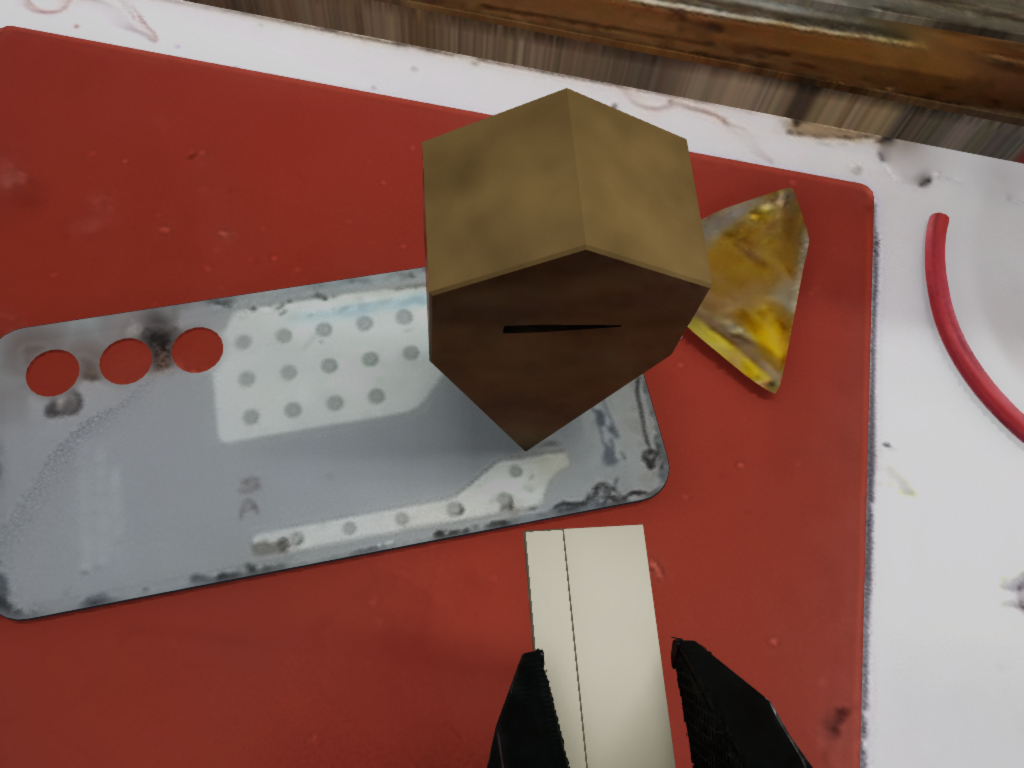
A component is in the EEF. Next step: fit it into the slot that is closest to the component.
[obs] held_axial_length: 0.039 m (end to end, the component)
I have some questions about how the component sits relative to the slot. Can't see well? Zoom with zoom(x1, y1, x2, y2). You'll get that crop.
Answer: zoom(310, 148, 930, 768)
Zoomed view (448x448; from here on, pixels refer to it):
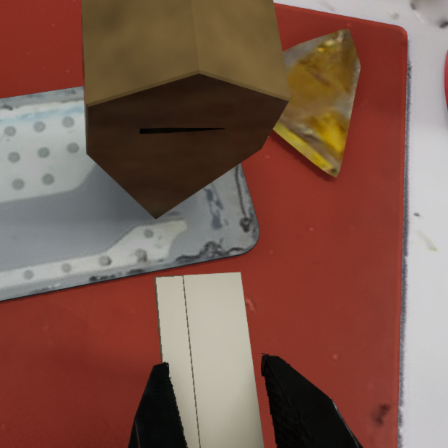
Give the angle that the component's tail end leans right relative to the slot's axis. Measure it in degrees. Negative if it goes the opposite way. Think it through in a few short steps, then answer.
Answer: Leading end at [197, 274]
30 mm back along its center line: [213, 418]
If it were straight, that would be at [212, 418]
The difference has a component of 0.3 px right
At about 4.89 px/mm, that's 0.3 / 4.89 = 0.1 mm
Its tail end leans asin(0.1 / 30) = 0° that way
Final answer: 0
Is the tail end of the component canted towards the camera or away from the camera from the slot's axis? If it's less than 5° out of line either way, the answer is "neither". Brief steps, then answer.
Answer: If it were straight, the component would be seen about 77° from end-on
It's seen about 77° from end-on
Its tail end leans 77 - 77 = 0°
Final answer: neither
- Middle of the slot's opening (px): [182, 129]
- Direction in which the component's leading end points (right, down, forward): [-0.08, -0.92, 0.39]
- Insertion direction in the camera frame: [-0.07, -0.92, 0.38]
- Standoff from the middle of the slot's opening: 36.6 mm
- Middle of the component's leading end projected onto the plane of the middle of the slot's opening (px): [181, 126]
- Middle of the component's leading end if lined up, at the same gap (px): [198, 276]
